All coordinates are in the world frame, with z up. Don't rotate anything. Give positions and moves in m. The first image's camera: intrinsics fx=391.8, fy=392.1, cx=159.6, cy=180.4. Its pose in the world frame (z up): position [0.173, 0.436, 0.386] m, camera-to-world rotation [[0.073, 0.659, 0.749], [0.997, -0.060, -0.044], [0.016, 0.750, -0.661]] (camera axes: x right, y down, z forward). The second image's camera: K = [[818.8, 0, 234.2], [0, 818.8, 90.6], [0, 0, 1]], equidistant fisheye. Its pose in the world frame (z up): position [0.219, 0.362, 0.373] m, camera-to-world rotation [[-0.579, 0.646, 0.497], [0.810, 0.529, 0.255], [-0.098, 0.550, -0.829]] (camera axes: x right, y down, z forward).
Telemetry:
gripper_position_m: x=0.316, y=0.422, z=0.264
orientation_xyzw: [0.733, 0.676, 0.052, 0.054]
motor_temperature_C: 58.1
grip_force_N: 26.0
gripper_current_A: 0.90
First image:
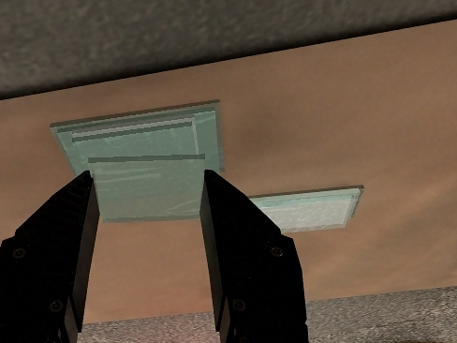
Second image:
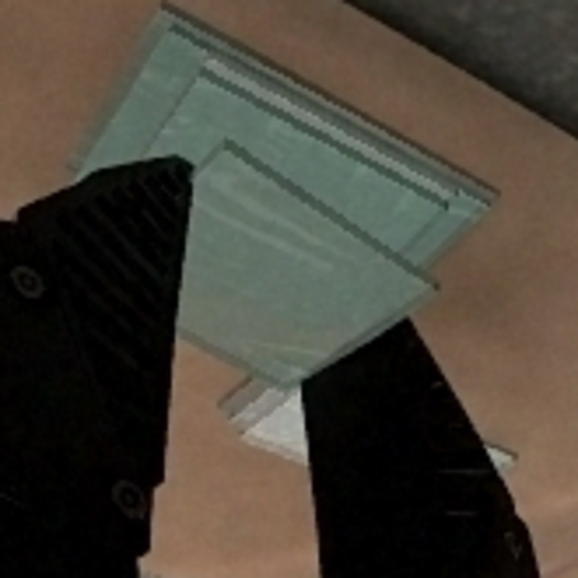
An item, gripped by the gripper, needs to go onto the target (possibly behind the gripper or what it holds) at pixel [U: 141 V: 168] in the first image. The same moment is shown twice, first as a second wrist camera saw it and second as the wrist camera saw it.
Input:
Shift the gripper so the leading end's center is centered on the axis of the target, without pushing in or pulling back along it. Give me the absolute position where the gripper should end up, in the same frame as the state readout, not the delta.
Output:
x=0.311, y=0.419, z=0.264
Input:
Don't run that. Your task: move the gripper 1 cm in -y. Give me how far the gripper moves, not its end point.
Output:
x=0.000, y=-0.010, z=0.000
